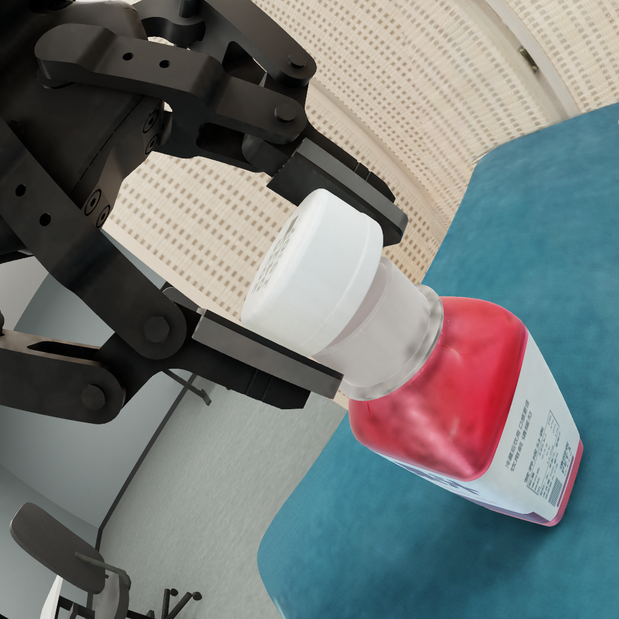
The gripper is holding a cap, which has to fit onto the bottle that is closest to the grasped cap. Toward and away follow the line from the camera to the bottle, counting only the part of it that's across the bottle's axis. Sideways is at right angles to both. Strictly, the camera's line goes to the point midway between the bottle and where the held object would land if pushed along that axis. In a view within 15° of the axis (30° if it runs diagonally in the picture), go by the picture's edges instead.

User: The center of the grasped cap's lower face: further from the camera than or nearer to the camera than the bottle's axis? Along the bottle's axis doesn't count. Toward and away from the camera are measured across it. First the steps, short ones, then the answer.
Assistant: Leading end at [332, 286], bottle at [344, 303]
Gap along the axis ≈ 6.2 mm
Pushed straight on, it lands at [349, 300]
Its miss has a component of 2.0 px nearer to the camera
Scale that way ≈ 1.49 px/mm
Offset = 2.0 / 1.49 = 1.3 mm
Answer: Nearer
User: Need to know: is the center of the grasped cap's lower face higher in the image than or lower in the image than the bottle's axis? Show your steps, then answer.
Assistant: Leading end at [332, 286], bottle at [344, 303]
Gap along the axis ≈ 6.2 mm
Pushed straight on, it lands at [349, 300]
Its miss has a component of 4.9 px toward the top of the picture
Scale that way ≈ 3.71 px/mm
Offset = 4.9 / 3.71 = 1.3 mm
Answer: Higher
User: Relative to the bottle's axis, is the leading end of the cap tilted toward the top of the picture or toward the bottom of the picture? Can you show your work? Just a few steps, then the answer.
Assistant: Leading end at [332, 286]
10 mm back along its center line: [300, 267]
If it were straight, that would be at [304, 262]
The difference has a component of 7.0 px toward the bottom of the picture
At about 3.98 px/mm, that's 7.0 / 3.98 = 1.8 mm
Its back end leans asin(1.8 / 10) = 10° that way, so its leading end points toward the top of the picture
Answer: Up
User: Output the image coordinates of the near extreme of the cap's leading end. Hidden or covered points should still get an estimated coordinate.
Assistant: [359, 308]
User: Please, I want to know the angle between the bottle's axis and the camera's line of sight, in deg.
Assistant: 67
